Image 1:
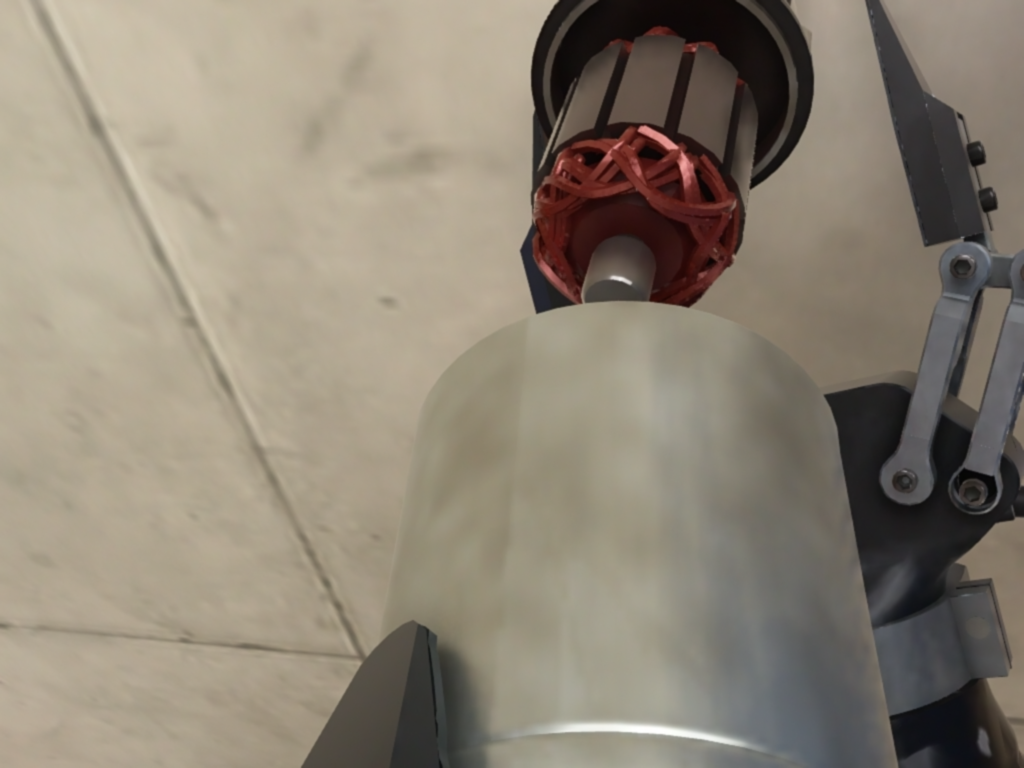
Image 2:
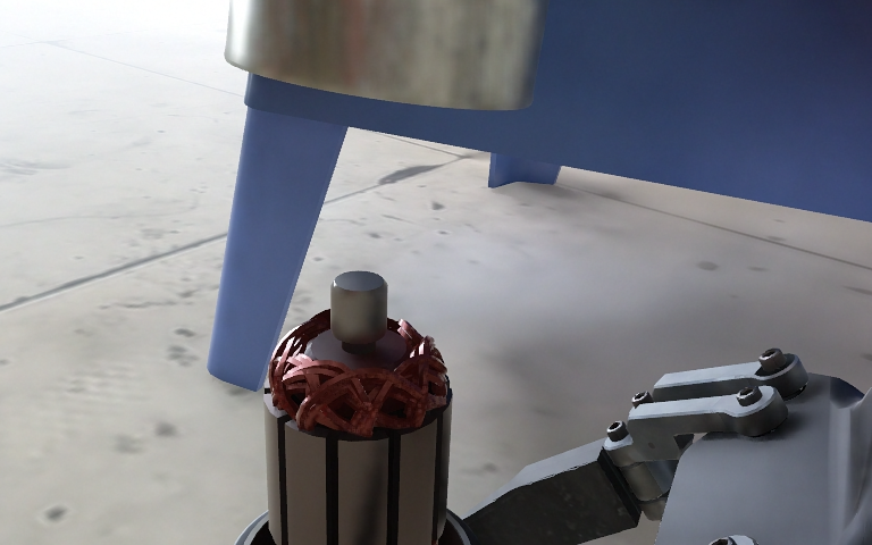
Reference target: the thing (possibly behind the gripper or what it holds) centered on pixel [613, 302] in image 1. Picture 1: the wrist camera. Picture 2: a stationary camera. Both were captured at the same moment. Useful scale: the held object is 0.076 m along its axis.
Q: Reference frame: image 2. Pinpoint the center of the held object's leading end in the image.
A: (380, 79)
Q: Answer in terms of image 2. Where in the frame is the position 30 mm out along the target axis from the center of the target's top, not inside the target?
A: (360, 135)
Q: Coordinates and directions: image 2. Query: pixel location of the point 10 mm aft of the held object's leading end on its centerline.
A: (387, 26)
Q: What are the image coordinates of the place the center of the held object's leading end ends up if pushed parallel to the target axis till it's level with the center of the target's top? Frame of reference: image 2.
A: (377, 266)
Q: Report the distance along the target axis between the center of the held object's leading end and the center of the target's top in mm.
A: 39.2 mm
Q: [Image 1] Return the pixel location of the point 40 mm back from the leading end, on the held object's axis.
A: (621, 718)
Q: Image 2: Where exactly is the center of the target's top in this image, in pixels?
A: (359, 280)
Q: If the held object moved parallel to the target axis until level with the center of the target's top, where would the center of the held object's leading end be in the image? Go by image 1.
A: (659, 290)
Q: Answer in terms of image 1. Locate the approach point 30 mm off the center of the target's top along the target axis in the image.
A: (581, 427)
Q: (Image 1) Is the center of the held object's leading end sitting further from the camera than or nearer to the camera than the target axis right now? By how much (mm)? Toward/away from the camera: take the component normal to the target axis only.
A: nearer, 4.7 mm
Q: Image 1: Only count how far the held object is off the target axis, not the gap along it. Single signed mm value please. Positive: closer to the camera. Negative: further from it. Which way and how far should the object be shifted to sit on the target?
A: -4.7
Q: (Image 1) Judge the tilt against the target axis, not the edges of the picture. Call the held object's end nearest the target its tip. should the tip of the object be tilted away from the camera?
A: no
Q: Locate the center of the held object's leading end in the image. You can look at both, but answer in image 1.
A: (622, 462)
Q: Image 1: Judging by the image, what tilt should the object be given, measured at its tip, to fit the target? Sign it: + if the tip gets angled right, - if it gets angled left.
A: 9°
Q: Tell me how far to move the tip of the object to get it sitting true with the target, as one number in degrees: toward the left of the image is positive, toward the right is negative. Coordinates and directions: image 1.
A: -9°
